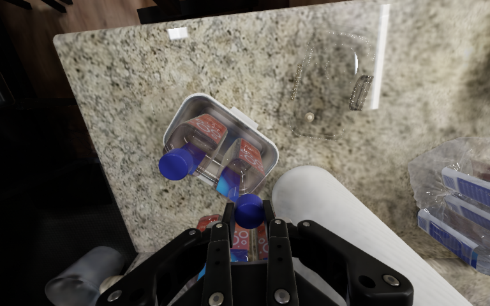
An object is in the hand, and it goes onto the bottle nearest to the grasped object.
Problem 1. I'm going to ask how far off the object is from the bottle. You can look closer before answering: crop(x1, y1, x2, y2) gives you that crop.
crop(200, 150, 300, 250)
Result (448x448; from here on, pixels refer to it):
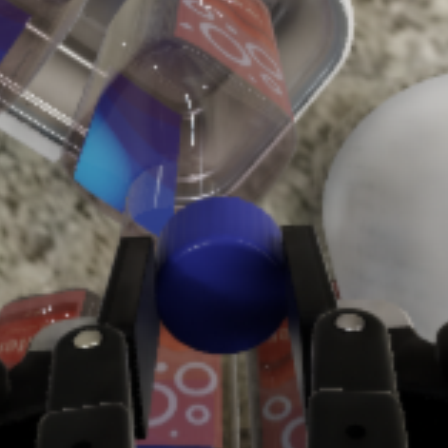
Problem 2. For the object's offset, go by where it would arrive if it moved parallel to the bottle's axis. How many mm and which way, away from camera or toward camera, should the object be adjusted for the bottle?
3.9 mm away from the camera.
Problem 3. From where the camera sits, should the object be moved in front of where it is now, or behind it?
behind
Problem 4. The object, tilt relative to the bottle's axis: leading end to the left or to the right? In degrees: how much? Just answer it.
0 degrees
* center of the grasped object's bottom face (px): (220, 255)
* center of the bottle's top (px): (169, 251)
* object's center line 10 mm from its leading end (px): (221, 280)
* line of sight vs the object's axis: 33 degrees
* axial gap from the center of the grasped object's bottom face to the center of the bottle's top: 5.9 mm
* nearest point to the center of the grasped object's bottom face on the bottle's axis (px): (168, 267)
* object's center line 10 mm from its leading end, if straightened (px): (221, 283)
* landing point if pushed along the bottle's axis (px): (220, 239)
